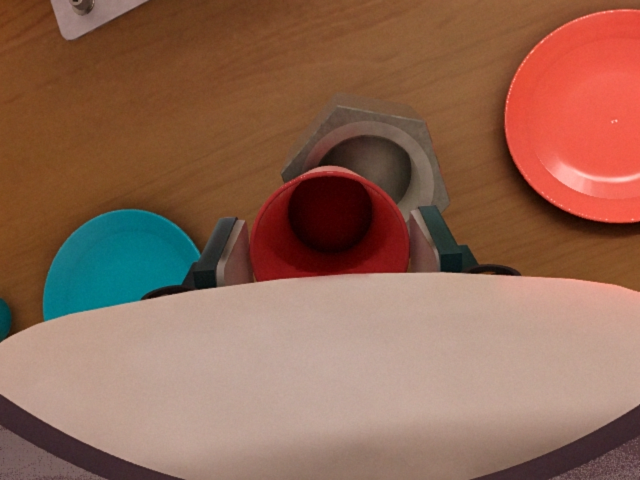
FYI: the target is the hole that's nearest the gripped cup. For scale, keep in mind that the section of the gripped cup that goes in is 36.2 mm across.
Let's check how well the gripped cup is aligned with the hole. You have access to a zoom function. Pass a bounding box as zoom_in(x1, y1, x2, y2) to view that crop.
zoom_in(200, 70, 490, 360)
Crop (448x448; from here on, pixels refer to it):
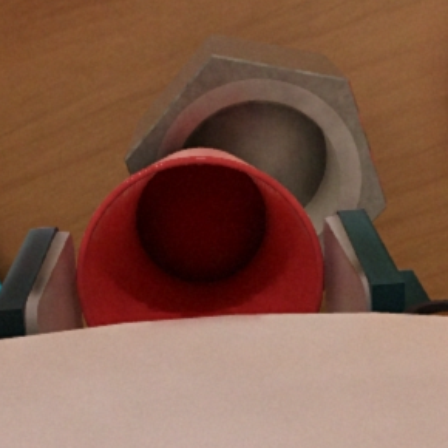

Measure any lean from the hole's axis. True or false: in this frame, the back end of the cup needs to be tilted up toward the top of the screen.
False

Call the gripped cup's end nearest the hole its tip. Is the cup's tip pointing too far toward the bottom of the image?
Yes

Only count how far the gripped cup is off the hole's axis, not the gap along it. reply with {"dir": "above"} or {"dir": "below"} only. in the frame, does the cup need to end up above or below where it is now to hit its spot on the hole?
{"dir": "above"}

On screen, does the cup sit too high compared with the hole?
No

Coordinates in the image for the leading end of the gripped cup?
[201, 217]

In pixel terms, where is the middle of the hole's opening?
[256, 183]

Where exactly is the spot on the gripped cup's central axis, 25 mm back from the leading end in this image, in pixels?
[200, 242]

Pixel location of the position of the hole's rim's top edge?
[259, 99]

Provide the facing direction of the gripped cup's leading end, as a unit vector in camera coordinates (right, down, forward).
[0.02, -0.24, 0.97]

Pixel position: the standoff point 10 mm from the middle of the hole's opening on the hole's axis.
[259, 194]

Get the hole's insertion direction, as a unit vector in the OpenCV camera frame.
[0.02, -0.32, 0.95]

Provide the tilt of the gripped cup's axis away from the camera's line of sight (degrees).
11

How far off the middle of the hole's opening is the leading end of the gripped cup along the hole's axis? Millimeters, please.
Can't tell exactly when looking along the axis: roughly 2 to 24 mm. A look from the side would settle it.

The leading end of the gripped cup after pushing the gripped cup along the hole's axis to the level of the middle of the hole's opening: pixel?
[201, 209]

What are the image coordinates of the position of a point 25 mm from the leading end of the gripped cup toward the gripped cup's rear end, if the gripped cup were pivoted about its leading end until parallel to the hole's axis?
[200, 252]
